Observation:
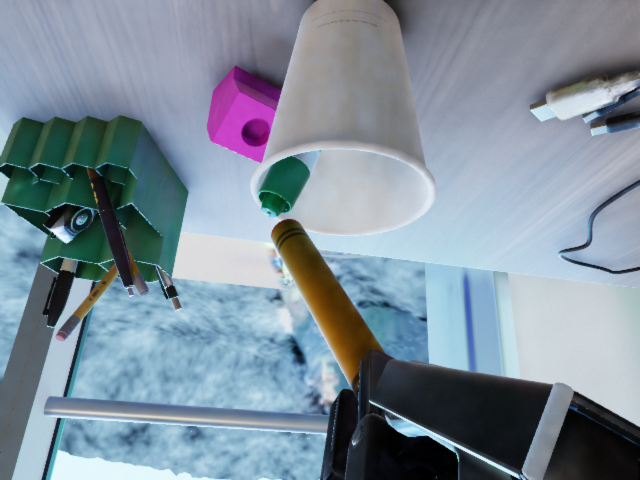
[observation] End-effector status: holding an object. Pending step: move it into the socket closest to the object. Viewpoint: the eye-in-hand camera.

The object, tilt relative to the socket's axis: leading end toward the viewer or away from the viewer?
Away
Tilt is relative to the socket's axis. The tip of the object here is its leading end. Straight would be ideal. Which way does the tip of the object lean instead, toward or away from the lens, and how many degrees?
Away from the lens, 2.0°
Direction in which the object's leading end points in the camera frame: [-0.37, -0.54, 0.76]
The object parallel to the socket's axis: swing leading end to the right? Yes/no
Yes
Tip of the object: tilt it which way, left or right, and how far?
4.9° to the right
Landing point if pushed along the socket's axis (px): [246, 137]
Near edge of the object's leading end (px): [280, 220]
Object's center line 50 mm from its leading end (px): [326, 298]
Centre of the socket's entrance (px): [256, 132]
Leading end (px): [286, 232]
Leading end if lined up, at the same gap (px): [299, 226]
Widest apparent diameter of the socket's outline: 30 px
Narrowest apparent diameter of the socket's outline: 28 px
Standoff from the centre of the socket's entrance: 101.8 mm
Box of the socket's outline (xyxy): [241, 118, 271, 146]
